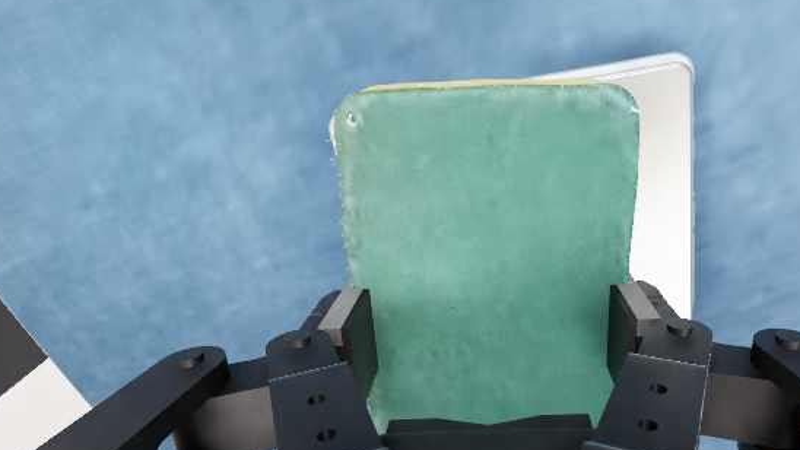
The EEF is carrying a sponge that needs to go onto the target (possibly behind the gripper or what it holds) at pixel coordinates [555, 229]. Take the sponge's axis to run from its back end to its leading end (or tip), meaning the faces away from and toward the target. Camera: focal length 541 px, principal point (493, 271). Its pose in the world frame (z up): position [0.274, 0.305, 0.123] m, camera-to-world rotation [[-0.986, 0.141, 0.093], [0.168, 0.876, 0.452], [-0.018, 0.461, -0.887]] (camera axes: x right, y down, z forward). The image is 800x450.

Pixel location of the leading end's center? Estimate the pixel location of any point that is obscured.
(488, 276)

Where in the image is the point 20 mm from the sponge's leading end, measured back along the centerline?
(485, 302)

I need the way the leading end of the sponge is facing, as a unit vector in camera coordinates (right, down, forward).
[0.02, -0.34, 0.94]

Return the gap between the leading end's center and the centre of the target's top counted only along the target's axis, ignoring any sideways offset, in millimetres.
38.7

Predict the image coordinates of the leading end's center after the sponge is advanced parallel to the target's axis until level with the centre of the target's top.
(491, 225)

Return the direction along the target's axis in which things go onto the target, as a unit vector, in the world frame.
[0.00, 0.00, -1.00]

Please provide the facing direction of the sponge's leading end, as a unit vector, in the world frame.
[0.02, 0.13, -0.99]

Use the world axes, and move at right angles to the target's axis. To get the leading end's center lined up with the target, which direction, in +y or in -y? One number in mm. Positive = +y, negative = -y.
5.3

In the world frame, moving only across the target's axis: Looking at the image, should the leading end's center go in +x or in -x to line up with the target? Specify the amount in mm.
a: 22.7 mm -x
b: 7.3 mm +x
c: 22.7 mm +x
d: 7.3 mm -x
a

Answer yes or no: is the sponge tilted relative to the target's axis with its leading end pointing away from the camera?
yes

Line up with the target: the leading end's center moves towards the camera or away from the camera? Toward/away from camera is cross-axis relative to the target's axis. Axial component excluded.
away

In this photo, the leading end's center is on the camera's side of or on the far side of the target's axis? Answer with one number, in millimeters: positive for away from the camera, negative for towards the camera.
-3.7

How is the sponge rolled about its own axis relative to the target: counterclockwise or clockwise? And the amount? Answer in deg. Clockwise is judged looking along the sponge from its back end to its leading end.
8° clockwise
